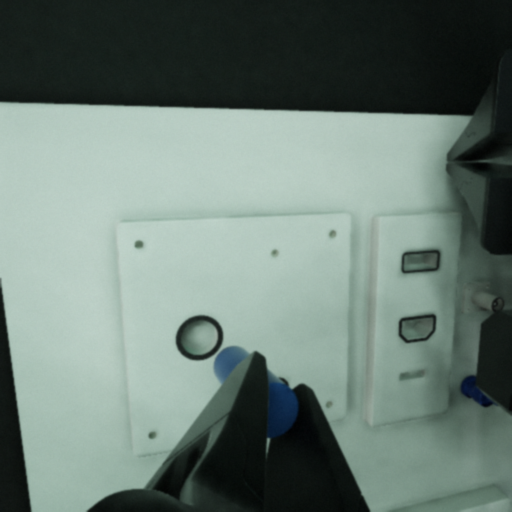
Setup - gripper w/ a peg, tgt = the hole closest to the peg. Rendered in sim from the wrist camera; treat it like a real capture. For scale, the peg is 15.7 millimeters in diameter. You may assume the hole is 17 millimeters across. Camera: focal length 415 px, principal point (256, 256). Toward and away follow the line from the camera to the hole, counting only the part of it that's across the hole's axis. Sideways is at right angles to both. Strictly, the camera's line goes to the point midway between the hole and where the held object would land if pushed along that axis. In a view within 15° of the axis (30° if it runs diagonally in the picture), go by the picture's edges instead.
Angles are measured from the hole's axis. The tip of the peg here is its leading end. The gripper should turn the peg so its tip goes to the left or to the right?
So the tip goes to the right.
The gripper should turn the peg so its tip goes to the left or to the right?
So the tip goes to the right.
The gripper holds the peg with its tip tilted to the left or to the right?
The tip is tilted to the left.
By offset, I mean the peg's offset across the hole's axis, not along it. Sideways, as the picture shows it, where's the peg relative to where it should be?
Too far right
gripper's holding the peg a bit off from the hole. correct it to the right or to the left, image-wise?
to the left
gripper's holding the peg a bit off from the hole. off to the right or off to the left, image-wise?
to the right
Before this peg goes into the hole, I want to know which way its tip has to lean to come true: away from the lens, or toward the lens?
Toward the lens
